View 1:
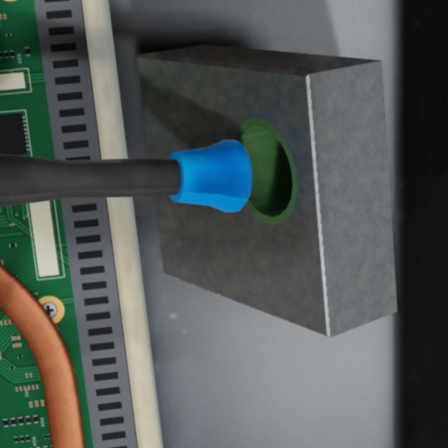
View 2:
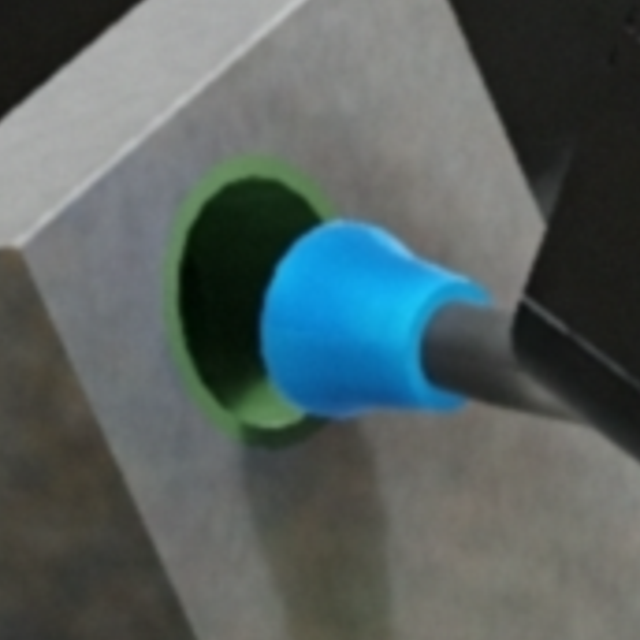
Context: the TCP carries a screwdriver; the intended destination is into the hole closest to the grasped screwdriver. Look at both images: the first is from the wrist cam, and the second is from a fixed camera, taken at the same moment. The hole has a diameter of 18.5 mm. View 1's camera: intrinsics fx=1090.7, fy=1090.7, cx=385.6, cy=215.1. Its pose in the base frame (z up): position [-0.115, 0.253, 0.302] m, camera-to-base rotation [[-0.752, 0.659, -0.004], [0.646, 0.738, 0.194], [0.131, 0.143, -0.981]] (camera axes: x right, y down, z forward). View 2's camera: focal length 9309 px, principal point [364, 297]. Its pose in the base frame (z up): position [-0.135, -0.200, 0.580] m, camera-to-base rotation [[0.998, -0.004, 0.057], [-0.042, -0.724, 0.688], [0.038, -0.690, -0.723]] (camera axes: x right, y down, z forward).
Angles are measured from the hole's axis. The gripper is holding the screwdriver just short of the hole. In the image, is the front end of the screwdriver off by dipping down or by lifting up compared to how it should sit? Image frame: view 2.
up
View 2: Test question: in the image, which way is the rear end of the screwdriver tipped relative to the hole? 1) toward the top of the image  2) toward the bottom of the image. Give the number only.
2
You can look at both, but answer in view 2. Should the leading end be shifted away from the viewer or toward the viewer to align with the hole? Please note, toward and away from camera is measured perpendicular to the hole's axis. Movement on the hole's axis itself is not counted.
Toward
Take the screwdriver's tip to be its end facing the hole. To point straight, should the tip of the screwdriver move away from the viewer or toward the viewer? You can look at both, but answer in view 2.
toward
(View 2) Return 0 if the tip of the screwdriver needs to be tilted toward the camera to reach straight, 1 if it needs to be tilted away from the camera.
0
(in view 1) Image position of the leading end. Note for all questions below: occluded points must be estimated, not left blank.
[239, 175]
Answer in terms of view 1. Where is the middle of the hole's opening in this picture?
[263, 171]
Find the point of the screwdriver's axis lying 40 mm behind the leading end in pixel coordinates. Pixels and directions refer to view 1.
[34, 179]
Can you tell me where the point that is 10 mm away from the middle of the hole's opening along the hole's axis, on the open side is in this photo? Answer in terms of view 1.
[222, 182]
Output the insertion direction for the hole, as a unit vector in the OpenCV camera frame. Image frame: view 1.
[0.74, -0.23, 0.64]
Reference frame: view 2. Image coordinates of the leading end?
[321, 315]
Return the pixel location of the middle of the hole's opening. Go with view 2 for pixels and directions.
[263, 301]
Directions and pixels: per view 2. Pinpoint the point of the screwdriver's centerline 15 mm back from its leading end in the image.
[467, 349]
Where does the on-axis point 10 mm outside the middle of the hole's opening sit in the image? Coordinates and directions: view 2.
[364, 291]
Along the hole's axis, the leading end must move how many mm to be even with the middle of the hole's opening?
4.9 mm
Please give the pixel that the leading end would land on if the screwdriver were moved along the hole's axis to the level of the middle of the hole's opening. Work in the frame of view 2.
[272, 320]
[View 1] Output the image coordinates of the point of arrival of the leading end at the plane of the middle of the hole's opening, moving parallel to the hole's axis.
[259, 170]
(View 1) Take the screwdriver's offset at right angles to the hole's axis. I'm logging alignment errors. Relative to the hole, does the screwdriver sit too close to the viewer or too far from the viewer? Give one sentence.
It sits too far from the viewer.
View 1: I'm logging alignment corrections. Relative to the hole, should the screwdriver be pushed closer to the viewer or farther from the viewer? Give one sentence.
It should be pushed closer to the viewer.
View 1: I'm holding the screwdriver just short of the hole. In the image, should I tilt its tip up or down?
Up
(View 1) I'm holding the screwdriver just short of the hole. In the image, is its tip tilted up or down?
Down
